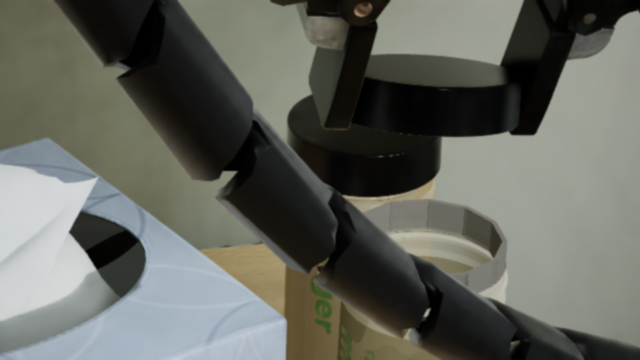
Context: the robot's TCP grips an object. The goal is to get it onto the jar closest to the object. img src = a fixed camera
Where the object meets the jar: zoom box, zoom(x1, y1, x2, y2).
zoom(210, 0, 570, 360)
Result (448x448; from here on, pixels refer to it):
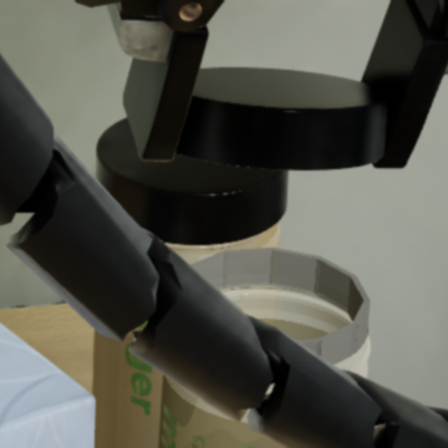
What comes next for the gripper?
Tilt the object's top 15° closer to the camera, pivoting on its lower end. Move the object 3 mm right and 1 mm farther from the camera. Then guide it straight on.
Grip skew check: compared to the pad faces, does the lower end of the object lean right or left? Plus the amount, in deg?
right, 1°
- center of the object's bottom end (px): (268, 145)
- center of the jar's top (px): (271, 294)
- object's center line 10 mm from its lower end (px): (272, 101)
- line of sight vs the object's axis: 79°
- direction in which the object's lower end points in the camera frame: [-0.06, 0.97, 0.23]
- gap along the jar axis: 38 mm
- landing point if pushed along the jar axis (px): (258, 295)
